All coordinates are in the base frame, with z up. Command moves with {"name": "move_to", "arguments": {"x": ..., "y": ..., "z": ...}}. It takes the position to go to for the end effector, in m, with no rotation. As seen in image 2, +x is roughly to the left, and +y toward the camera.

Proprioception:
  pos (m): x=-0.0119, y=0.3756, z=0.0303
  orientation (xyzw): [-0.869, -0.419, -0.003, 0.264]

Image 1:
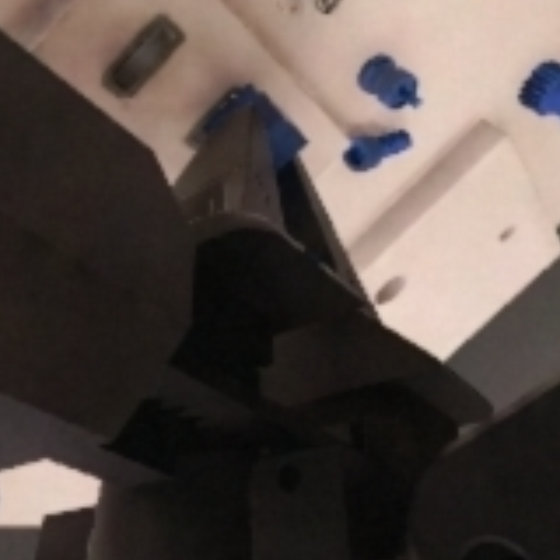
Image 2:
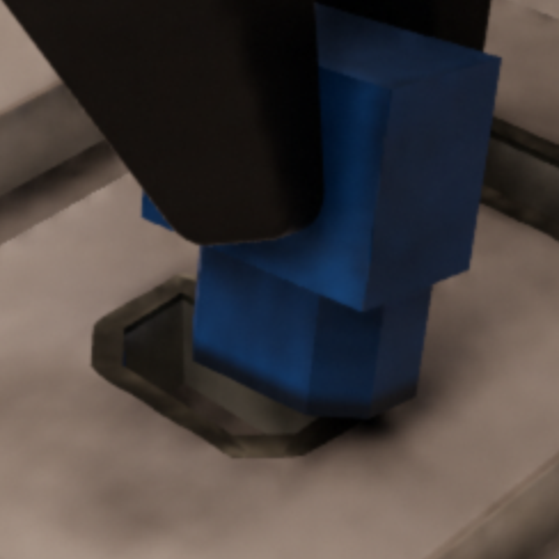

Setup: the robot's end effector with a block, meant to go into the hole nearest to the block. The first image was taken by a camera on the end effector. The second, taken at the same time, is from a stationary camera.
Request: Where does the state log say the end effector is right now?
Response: x=-0.0119, y=0.3756, z=0.0303

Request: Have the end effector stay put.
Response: {"name": "move_to", "arguments": {"x": -0.0119, "y": 0.3756, "z": 0.0303}}

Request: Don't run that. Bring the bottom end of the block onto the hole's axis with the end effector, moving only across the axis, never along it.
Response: {"name": "move_to", "arguments": {"x": -0.0068, "y": 0.3728, "z": 0.0303}}
